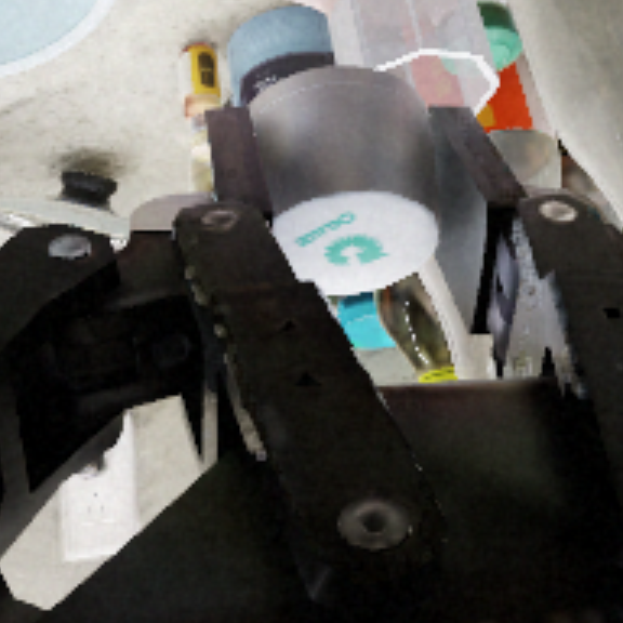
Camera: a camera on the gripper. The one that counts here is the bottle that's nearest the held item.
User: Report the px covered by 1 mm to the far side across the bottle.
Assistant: 3.1
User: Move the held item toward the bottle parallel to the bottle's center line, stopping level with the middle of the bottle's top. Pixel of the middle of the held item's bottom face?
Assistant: (328, 105)
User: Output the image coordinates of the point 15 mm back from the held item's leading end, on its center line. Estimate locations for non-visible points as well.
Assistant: (342, 204)
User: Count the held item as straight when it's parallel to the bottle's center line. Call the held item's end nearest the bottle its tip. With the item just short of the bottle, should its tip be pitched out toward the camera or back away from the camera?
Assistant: Out toward the camera
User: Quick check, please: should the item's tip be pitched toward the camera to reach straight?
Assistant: Yes
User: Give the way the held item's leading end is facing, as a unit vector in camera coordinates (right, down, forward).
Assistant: [-0.01, -0.79, 0.61]
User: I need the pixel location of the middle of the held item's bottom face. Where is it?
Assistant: (332, 131)
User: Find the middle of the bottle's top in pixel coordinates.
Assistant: (422, 95)
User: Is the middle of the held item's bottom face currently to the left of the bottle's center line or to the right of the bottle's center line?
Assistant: Left
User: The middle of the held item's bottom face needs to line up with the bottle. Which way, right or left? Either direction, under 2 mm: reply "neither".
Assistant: Right
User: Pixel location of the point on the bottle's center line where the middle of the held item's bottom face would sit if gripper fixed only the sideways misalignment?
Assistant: (428, 121)
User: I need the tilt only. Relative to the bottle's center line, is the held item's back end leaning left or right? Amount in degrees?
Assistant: Left, 1 degree
